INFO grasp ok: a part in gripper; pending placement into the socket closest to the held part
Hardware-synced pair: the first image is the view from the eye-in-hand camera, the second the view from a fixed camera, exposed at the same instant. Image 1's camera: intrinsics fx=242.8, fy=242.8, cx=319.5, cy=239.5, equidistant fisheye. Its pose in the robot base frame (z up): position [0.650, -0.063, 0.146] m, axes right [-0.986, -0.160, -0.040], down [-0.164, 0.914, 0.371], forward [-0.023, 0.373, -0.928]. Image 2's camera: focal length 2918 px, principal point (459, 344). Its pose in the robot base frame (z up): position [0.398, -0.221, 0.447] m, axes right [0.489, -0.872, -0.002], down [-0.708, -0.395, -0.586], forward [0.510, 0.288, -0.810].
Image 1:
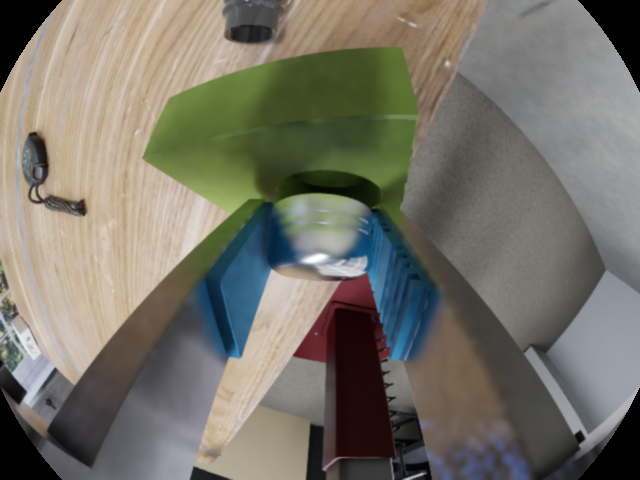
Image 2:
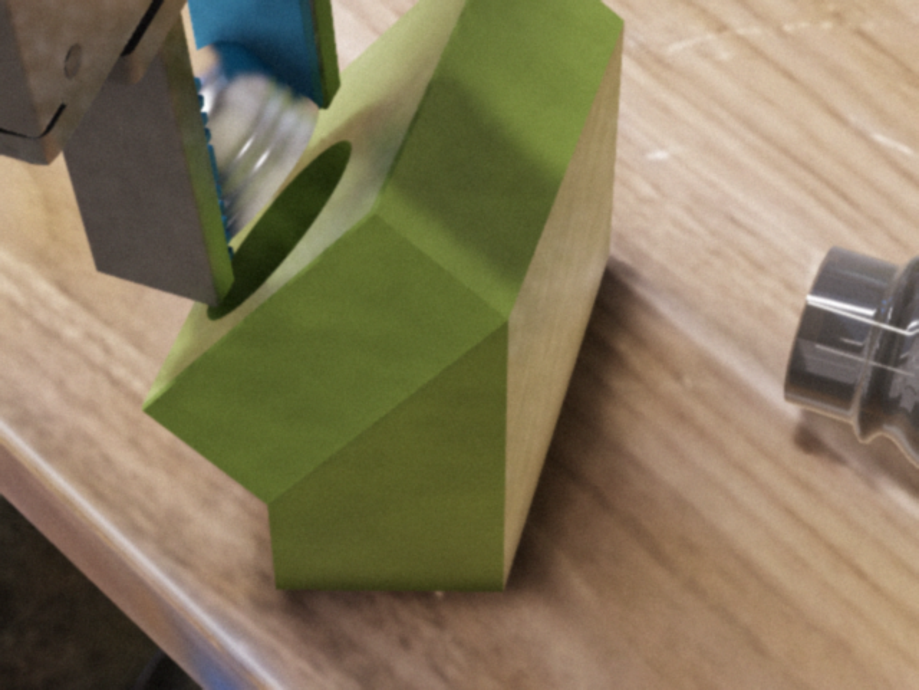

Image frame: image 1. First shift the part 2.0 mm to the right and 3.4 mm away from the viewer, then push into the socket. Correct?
No. Tilt the part's back end 3° away from the viewer, pivoting on its leading end. Then make that move, and push it straight in.

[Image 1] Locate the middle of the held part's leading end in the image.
(322, 216)

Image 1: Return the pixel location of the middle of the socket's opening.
(329, 196)

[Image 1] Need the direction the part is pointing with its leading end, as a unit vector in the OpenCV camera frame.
[0.05, -0.96, 0.27]

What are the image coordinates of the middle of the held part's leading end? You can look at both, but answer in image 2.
(252, 182)

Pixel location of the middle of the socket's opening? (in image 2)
(278, 229)

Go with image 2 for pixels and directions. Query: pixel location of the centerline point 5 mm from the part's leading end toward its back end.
(229, 163)

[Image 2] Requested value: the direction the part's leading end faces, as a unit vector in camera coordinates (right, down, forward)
[0.73, 0.60, 0.32]

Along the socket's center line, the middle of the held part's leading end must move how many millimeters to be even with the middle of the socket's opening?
8.9 mm

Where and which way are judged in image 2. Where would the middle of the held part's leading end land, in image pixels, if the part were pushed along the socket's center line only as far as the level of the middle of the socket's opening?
(293, 214)

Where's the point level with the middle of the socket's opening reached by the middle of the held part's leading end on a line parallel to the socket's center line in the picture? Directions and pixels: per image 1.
(323, 192)

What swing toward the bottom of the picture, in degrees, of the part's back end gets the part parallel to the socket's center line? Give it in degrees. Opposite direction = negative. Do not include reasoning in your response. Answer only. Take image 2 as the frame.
1

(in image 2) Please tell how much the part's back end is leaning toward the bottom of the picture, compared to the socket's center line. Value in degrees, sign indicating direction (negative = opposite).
-1
